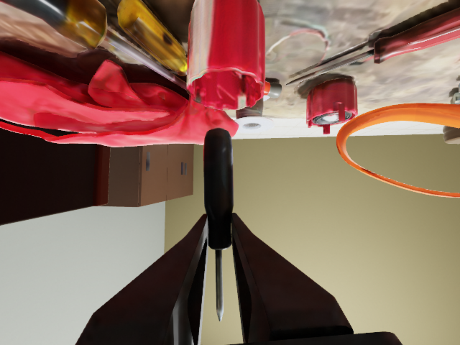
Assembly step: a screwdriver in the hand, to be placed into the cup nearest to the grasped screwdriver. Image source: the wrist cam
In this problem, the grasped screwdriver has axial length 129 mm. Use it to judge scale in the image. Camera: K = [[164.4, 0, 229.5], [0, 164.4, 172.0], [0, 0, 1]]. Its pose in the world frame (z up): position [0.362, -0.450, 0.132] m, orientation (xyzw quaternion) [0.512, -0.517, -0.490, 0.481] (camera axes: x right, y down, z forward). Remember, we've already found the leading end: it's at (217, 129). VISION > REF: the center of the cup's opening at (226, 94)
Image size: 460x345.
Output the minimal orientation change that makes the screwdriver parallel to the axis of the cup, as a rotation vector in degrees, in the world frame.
[-2, -1, 0]
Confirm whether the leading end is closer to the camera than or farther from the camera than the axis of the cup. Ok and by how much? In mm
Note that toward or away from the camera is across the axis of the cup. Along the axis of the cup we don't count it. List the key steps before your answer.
Leading end at (217, 129), cup at (226, 94)
Gap along the axis ≈ 20.3 mm
Pushed straight in, it lands at (218, 101)
Its miss has a component of 8.0 px farther from the camera
Scale that way ≈ 0.73 px/mm
Offset = 8.0 / 0.73 = 11.0 mm
Answer: 11.0 mm farther
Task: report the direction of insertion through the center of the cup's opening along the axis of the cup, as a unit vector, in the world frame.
[0.00, 0.00, -1.00]
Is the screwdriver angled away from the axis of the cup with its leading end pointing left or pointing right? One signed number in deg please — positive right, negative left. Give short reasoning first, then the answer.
Leading end at (217, 129)
50 mm back along its center line: (219, 200)
If it were straight, that would be at (217, 200)
The difference has a component of 2.1 px right
At about 1.44 px/mm, that's 2.1 / 1.44 = 1.5 mm
Its rear end leans asin(1.5 / 50) = 2° that way, so its leading end points left
Answer: -2
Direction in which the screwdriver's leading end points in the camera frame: [-0.03, -1.00, 0.07]
